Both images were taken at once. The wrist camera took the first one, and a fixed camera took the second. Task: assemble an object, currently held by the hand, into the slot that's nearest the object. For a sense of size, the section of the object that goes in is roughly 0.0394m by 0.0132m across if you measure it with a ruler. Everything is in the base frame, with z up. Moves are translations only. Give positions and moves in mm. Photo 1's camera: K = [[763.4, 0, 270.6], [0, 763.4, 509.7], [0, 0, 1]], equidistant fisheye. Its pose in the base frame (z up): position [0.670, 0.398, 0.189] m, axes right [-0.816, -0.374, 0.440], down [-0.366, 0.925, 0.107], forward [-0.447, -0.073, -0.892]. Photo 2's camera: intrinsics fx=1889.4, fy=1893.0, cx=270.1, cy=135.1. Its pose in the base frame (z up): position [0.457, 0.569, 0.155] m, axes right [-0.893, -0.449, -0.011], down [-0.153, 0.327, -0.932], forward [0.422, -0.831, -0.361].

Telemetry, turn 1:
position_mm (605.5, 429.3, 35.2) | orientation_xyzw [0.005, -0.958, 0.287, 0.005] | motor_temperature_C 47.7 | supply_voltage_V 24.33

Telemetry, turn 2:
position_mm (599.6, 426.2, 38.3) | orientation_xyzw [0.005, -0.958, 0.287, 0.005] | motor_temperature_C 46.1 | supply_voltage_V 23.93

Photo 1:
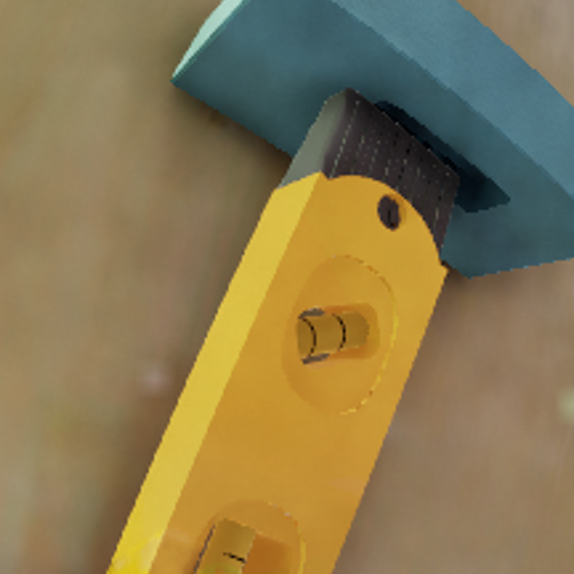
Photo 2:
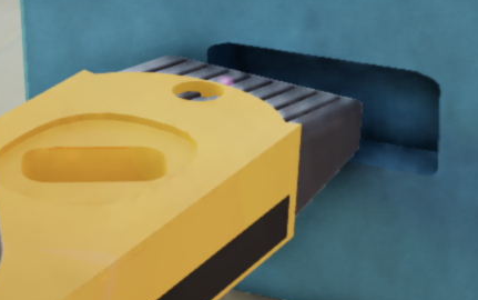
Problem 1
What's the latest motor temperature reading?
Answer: 46.1 C

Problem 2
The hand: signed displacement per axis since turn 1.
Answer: (-5.9, -3.1, 3.1)

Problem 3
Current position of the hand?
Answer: (599.6, 426.2, 38.3)
